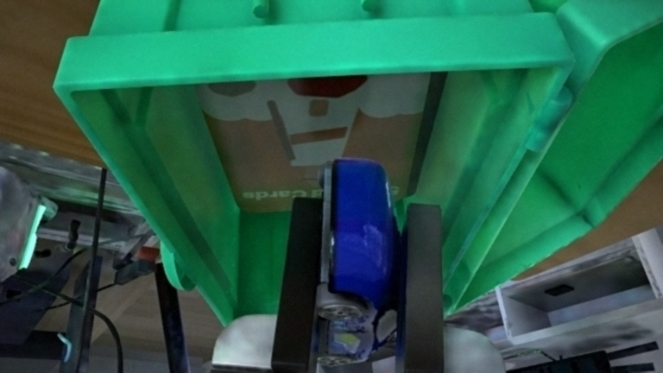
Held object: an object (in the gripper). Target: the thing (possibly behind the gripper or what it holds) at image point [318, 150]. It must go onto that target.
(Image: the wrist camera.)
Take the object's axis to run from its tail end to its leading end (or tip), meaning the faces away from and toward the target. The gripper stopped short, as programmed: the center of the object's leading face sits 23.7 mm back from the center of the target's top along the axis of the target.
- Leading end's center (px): [346, 216]
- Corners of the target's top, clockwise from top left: [187, 72], [435, 55], [404, 203], [238, 215]
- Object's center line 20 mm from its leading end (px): [345, 287]
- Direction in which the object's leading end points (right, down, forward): [0.03, -0.85, 0.52]
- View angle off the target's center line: 54.8°
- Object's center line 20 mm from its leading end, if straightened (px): [353, 287]
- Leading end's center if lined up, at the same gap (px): [323, 222]
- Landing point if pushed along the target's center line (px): [339, 144]
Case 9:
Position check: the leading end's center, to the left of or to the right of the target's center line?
Right
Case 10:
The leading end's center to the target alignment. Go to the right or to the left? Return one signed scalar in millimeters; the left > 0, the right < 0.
6.4
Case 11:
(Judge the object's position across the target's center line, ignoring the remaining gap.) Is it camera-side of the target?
Yes.
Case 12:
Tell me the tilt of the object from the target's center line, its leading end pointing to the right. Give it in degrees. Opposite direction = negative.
5.8
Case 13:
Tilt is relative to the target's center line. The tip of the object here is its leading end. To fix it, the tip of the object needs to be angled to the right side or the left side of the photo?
It needs to be angled to the left side.
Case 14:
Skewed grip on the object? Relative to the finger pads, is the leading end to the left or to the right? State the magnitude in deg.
3.4° left
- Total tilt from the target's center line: 5.8°
